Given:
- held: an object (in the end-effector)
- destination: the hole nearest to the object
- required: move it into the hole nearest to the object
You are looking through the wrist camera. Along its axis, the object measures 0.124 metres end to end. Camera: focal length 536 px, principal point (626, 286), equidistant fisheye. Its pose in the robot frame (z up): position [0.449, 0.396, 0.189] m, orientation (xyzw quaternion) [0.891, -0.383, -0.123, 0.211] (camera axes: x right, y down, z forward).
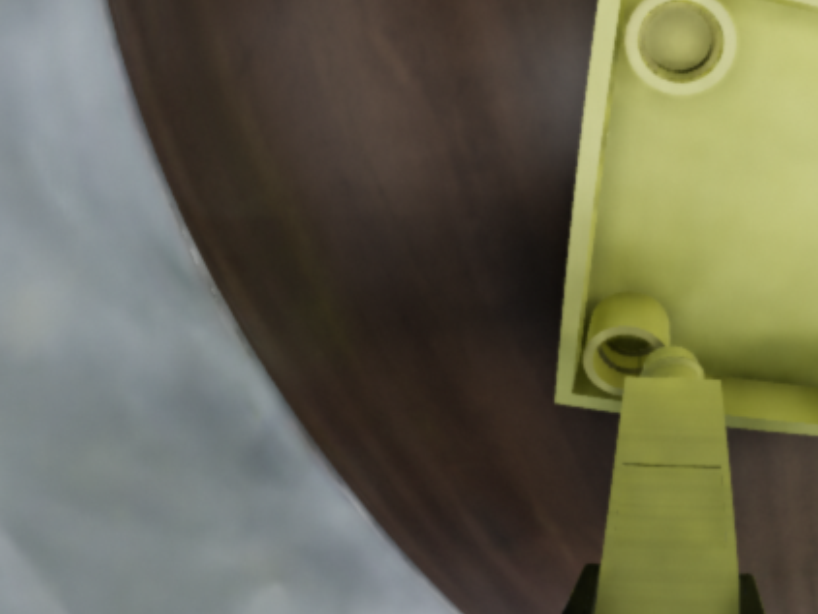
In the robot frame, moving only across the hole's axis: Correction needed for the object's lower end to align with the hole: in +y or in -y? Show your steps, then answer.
Move right ≈ -16.4 mm, along [0.67, -0.74, 0.00]
Move away from the camera ≈ -1.1 mm, along [-0.74, -0.67, 0.00]
y: -16.4 × -0.74 + -1.1 × -0.67 = 12.9 mm
So: +y
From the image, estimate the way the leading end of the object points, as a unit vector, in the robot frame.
[0.01, -0.01, -1.00]
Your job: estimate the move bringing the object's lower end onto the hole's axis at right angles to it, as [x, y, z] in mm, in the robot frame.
[-10.2, 12.9, 0.0]
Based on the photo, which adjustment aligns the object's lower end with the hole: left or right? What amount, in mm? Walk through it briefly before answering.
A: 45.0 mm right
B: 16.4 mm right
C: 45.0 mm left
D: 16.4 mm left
Leading end at (671, 368), hole at (626, 362)
Gap along the axis ≈ 0.7 mm
Pushed straight in, it lands at (671, 366)
Its miss has a component of 44.9 px right
Scale that way ≈ 2.73 px/mm
Offset = 44.9 / 2.73 = 16.4 mm
So: D
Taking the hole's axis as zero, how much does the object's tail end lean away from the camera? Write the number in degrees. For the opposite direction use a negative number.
0
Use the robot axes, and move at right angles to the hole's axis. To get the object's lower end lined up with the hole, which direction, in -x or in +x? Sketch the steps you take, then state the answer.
Move right ≈ -16.4 mm, along [0.67, -0.74, 0.00]
Move away from the camera ≈ -1.1 mm, along [-0.74, -0.67, 0.00]
x: -16.4 × 0.67 + -1.1 × -0.74 = -10.2 mm
So: -x
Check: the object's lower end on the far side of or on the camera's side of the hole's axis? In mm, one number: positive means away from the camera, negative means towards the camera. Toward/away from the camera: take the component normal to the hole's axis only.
1.1
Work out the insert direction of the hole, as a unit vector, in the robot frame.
[0.00, 0.00, -1.00]
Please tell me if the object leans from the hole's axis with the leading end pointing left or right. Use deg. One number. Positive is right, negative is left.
1
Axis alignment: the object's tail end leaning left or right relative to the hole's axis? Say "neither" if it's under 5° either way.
neither
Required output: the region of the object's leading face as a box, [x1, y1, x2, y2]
[643, 345, 699, 389]
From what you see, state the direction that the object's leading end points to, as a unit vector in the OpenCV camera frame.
[0.08, -0.47, 0.88]
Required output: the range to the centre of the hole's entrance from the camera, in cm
19.7 cm
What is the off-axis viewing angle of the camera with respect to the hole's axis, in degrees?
36
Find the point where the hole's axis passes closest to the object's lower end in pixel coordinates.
(626, 363)
